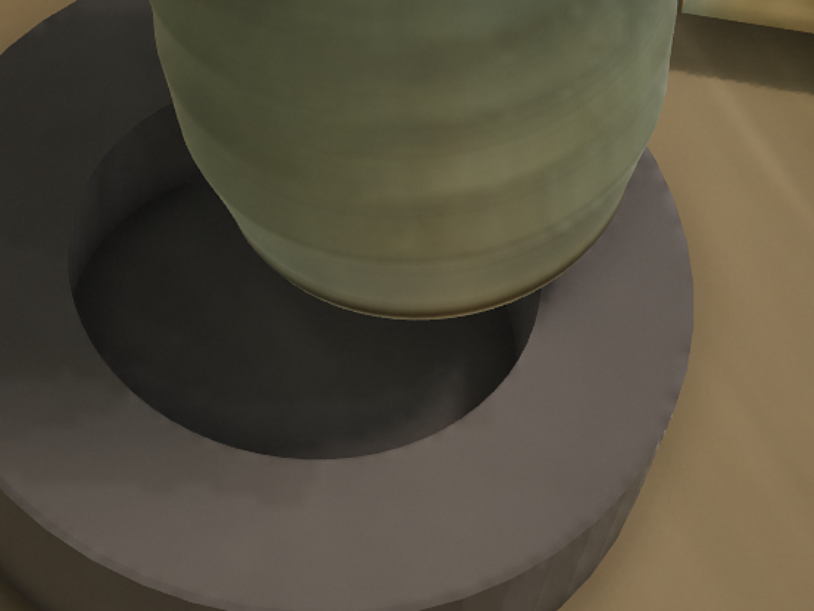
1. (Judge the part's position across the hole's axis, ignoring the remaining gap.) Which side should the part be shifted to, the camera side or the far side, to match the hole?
The camera side, 14.4 mm.
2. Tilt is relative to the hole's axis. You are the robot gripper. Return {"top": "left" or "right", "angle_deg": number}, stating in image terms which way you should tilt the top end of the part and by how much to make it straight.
{"top": "right", "angle_deg": 11}
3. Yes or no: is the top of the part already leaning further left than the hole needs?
yes
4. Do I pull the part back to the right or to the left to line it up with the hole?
left
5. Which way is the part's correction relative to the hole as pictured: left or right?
Left
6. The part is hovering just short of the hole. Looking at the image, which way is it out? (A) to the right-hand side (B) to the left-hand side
A
